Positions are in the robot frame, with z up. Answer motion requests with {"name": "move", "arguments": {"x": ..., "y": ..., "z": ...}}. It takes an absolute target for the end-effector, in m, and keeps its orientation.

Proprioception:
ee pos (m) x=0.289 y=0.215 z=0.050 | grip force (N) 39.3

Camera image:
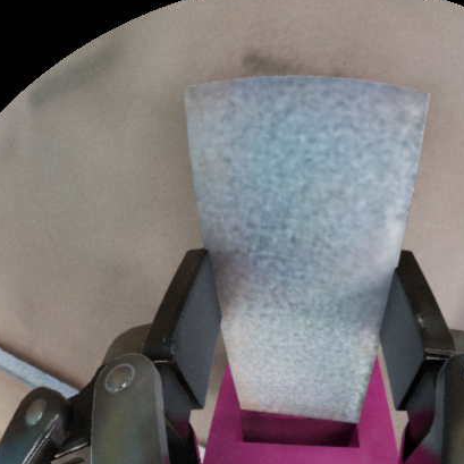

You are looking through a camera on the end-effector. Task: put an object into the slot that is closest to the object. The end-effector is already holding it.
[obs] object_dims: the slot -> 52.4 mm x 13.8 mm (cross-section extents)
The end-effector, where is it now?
x=0.289 y=0.215 z=0.050
